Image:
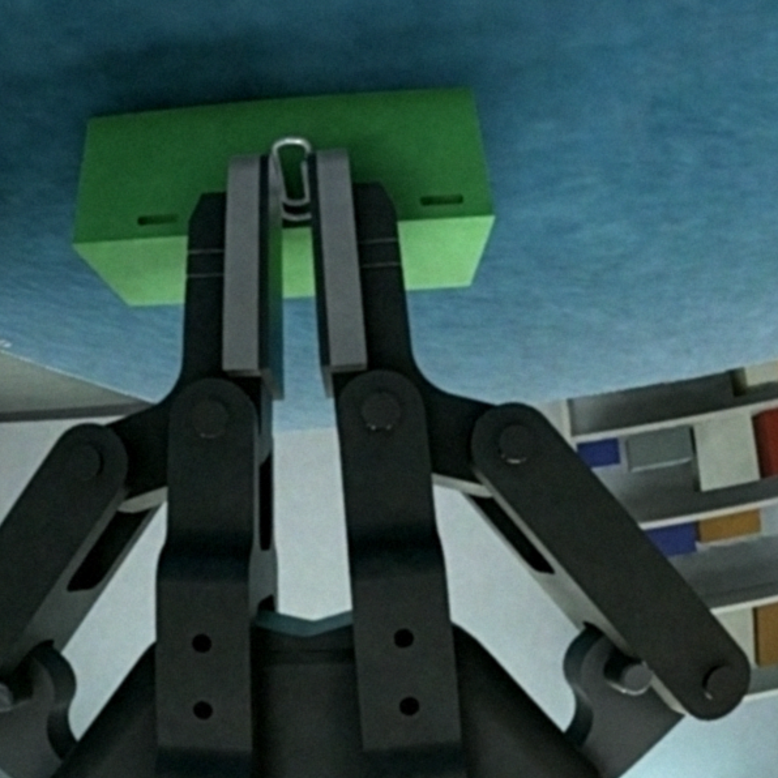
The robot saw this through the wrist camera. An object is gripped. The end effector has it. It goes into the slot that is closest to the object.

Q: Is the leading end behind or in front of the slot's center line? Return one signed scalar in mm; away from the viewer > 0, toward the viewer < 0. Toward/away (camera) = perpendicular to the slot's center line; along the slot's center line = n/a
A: -2.2
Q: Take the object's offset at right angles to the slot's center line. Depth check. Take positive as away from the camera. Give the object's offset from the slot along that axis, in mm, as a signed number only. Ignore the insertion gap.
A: -2.2
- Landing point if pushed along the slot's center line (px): x=299, y=218
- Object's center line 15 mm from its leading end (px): x=293, y=181
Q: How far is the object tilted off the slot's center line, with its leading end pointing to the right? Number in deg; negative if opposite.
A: -1.3
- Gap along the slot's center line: 0.2 mm
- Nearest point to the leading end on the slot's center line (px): x=297, y=208
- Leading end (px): x=299, y=218
